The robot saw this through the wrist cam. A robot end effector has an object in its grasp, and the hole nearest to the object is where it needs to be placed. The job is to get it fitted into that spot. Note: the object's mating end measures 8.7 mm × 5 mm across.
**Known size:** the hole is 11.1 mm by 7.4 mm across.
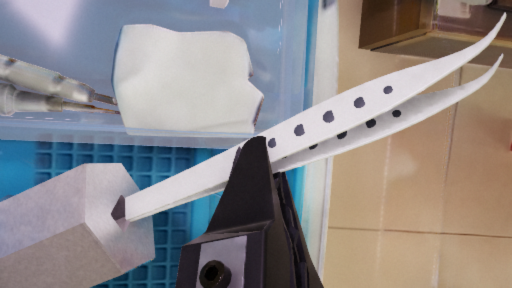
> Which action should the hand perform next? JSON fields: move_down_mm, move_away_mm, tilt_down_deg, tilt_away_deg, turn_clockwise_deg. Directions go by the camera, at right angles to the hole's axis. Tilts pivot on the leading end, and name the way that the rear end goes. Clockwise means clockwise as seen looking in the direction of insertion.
{"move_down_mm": 0.3, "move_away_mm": 0.0, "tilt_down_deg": -1, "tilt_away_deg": 4, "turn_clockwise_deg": 33}

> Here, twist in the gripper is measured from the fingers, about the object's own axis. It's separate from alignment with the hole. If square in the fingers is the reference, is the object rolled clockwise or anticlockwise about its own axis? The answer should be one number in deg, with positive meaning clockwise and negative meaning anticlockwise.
-12

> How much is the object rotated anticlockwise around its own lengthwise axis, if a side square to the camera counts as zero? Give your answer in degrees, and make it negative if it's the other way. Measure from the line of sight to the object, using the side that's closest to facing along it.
-32
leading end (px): [128, 209]
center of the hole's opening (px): [122, 213]
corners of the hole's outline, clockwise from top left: [121, 193], [134, 211], [124, 233], [110, 214]
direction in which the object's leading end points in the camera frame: [-0.89, 0.37, 0.27]
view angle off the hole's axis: 60°
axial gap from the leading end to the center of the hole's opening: 2.2 mm
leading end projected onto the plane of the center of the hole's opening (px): [122, 212]
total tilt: 5°
